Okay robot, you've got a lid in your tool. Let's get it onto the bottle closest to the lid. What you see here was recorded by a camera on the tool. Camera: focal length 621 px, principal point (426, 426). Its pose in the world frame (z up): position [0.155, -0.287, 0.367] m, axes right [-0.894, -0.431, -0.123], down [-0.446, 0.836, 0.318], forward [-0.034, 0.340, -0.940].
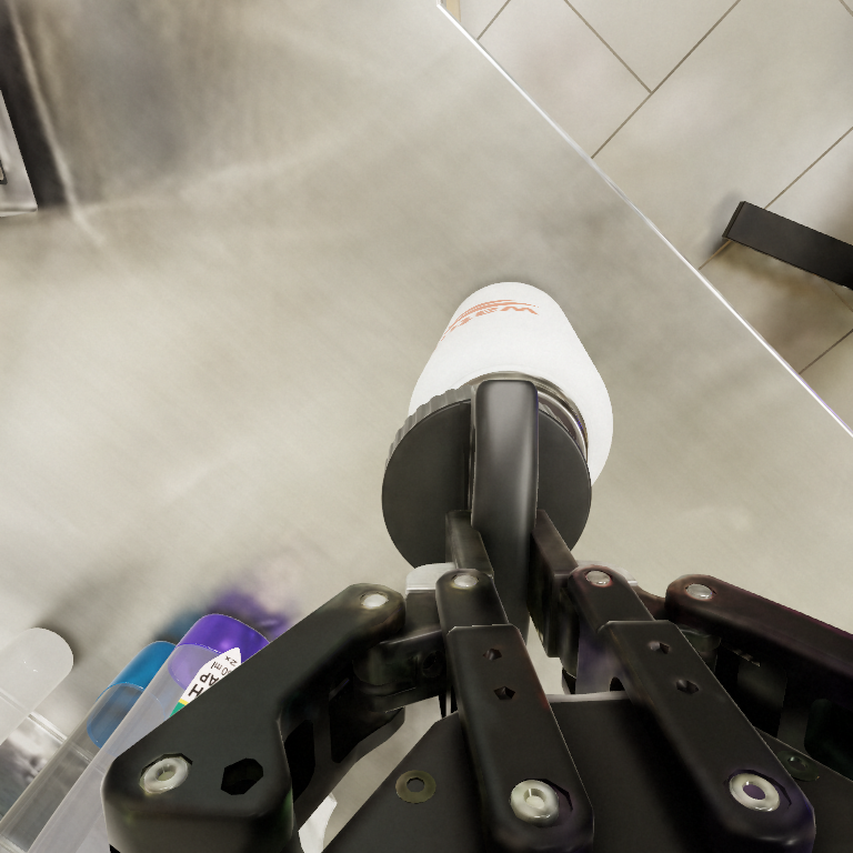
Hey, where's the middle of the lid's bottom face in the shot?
(481, 478)
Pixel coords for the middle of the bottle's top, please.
(508, 460)
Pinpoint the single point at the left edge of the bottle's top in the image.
(431, 456)
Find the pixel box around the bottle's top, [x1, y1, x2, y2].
[431, 385, 585, 528]
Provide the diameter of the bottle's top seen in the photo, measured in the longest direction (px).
155 px
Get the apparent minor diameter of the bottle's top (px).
142 px
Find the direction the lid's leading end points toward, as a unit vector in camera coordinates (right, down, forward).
[-0.01, -0.27, 0.96]
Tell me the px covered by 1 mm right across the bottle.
2.6
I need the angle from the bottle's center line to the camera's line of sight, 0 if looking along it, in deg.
22°
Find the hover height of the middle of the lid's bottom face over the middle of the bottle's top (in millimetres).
22 mm
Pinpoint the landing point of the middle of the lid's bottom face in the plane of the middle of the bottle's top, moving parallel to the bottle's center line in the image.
(483, 456)
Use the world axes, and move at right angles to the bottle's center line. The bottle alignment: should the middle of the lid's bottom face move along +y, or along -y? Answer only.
-y
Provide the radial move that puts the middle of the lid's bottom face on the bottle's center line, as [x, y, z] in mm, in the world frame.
[-9.2, -3.0, 0.0]
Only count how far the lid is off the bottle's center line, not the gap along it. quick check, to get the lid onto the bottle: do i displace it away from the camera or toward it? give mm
away from the camera, 1 mm
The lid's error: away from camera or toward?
Toward the camera.
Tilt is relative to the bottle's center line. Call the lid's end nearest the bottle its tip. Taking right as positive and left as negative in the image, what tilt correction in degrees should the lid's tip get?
7°
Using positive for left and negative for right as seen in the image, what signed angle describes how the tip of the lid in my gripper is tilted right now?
7°
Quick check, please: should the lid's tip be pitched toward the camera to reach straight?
Yes
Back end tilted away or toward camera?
toward
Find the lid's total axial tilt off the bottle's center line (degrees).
8°
